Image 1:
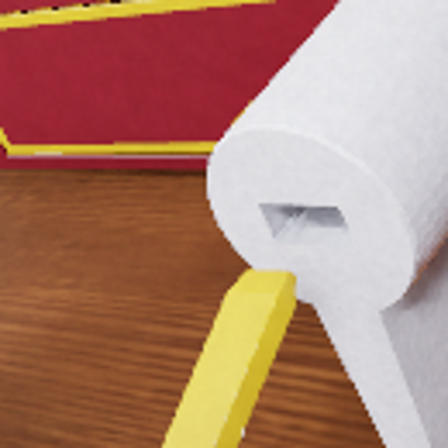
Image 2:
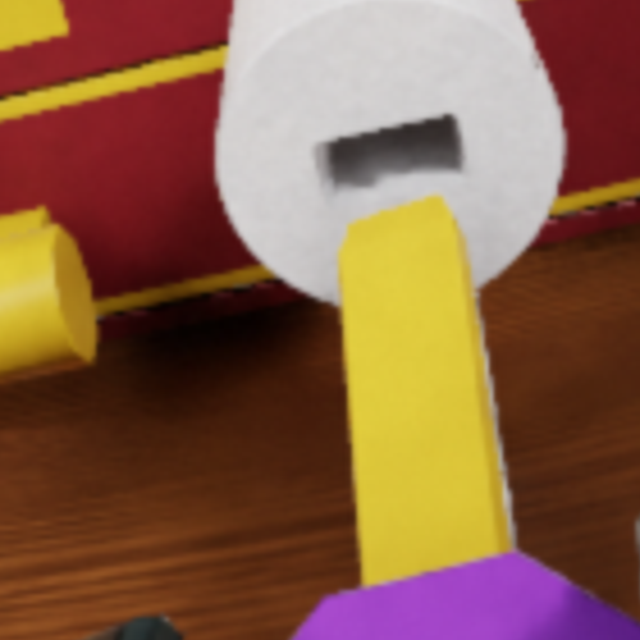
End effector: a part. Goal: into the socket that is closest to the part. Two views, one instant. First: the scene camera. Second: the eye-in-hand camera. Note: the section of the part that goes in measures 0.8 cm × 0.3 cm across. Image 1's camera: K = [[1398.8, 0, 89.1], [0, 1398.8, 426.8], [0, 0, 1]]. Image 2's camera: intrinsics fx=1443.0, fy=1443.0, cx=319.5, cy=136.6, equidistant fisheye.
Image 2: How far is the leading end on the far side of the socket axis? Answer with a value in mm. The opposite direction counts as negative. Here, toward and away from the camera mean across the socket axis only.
0.4
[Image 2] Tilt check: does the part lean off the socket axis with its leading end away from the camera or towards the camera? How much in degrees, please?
23 degrees towards
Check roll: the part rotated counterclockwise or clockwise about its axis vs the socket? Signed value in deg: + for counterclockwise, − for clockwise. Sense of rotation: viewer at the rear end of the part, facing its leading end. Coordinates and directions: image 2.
12
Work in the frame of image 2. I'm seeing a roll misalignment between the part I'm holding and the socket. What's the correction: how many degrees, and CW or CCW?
12° CW
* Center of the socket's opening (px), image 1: [306, 225]
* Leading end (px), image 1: [272, 271]
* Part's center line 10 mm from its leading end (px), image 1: [234, 362]
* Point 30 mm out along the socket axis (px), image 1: [141, 433]
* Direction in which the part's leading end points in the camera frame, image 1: [0.39, -0.91, 0.13]
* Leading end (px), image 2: [397, 211]
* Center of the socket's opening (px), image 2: [391, 162]
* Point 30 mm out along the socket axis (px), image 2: [423, 411]
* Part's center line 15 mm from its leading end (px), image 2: [419, 405]
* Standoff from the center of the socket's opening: 6.8 mm
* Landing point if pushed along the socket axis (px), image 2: [391, 167]
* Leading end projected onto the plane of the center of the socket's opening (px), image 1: [307, 228]
